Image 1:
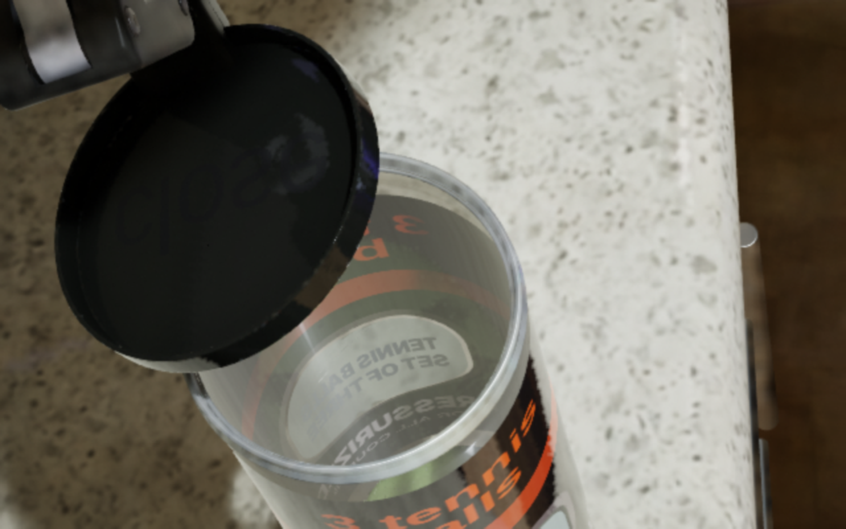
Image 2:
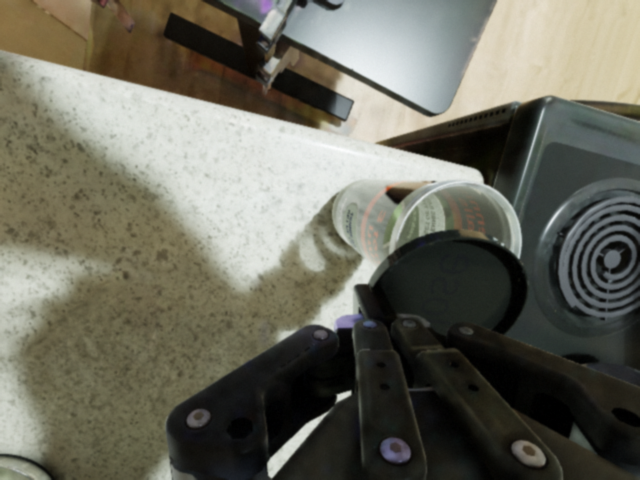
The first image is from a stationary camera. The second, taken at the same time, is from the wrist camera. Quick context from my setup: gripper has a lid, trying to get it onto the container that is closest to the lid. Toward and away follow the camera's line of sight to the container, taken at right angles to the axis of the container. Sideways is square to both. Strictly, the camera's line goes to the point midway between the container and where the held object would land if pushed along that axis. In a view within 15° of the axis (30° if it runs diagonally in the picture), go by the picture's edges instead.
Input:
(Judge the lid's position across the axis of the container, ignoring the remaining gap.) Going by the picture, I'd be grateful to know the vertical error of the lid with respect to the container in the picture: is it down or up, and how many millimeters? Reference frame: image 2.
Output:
Down, 25.9 mm
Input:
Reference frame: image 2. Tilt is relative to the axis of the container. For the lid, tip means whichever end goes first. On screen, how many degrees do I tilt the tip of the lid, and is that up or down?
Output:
20°, down
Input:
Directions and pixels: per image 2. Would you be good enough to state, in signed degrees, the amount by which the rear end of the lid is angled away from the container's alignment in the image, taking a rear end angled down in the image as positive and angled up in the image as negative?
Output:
+20°
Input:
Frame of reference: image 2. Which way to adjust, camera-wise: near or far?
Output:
Far.
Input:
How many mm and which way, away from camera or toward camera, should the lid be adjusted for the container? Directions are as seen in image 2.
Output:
9.2 mm away from the camera.
